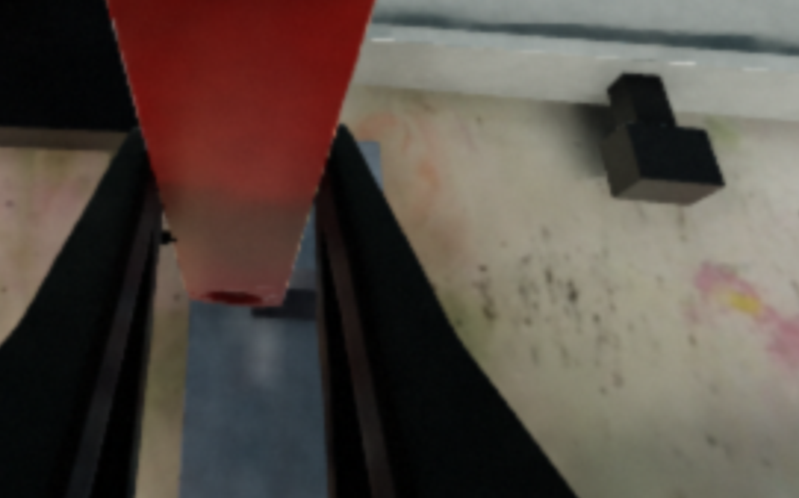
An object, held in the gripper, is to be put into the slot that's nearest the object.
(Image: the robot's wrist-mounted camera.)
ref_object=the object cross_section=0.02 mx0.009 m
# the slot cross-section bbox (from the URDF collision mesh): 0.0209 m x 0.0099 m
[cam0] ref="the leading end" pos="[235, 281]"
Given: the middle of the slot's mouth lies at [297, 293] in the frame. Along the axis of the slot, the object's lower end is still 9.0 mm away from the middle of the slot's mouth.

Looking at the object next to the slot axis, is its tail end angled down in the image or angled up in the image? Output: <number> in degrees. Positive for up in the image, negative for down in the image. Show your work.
Leading end at [235, 281]
50 mm back along its center line: [236, 222]
If it were straight, that would be at [234, 224]
The difference has a component of 2.8 px up in the image
At about 6.73 px/mm, that's 2.8 / 6.73 = 0.4 mm
Its tail end leans asin(0.4 / 50) = 0° that way
Answer: 0
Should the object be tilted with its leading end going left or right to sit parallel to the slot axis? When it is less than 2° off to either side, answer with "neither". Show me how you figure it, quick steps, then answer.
Leading end at [235, 281]
50 mm back along its center line: [236, 222]
If it were straight, that would be at [234, 224]
The difference has a component of 1.7 px right
At about 6.06 px/mm, that's 1.7 / 6.06 = 0.3 mm
Its tail end leans asin(0.3 / 50) = 0° that way
Answer: neither
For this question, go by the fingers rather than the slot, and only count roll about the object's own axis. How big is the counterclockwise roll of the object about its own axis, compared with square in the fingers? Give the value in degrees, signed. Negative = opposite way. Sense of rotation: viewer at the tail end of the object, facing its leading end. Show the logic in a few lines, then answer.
Across its leading end, its midline runs from [205, 279] to [264, 283]
Square in the fingers, that would run from [205, 280] to [264, 283]
So it's rolled about 1° clockwise
Answer: -1
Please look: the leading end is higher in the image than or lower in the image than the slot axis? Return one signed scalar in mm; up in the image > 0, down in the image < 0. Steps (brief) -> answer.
Leading end at [235, 281], slot at [297, 293]
Gap along the axis ≈ 9.0 mm
Pushed straight in, it lands at [235, 288]
Its miss has a component of 5.0 px up in the image
Scale that way ≈ 5.14 px/mm
Offset = 5.0 / 5.14 = 1.0 mm
Answer: 1.0
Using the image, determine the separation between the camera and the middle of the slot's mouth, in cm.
18.8 cm
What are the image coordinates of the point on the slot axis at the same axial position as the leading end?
[300, 286]
